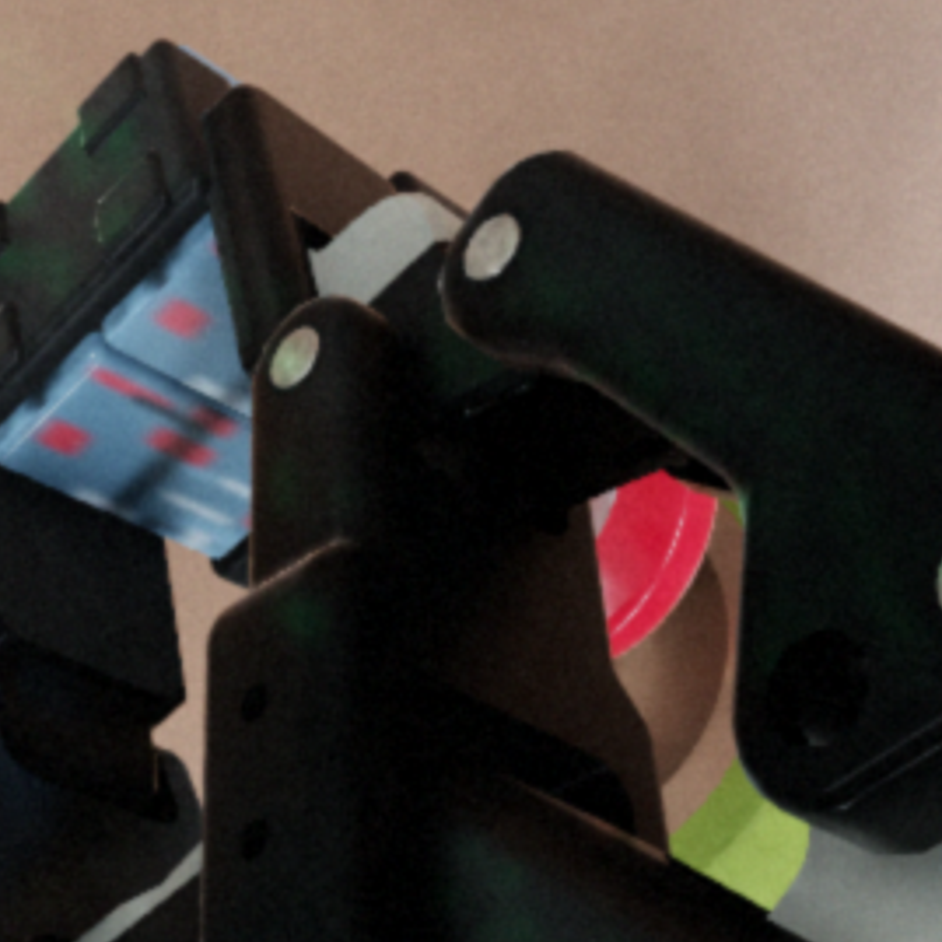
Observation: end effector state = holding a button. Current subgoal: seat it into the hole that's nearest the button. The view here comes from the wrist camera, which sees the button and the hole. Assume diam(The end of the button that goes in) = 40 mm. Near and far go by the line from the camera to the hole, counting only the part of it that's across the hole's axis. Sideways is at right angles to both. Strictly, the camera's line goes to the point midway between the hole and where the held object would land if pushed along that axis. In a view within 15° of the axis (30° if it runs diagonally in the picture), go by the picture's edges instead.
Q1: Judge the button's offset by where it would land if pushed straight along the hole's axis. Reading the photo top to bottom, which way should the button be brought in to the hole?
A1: Toward the bottom

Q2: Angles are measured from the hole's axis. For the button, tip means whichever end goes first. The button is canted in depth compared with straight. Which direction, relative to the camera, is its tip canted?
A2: Toward the camera

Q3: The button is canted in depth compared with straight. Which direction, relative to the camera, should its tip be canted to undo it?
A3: Away from the camera

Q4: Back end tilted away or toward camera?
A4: away
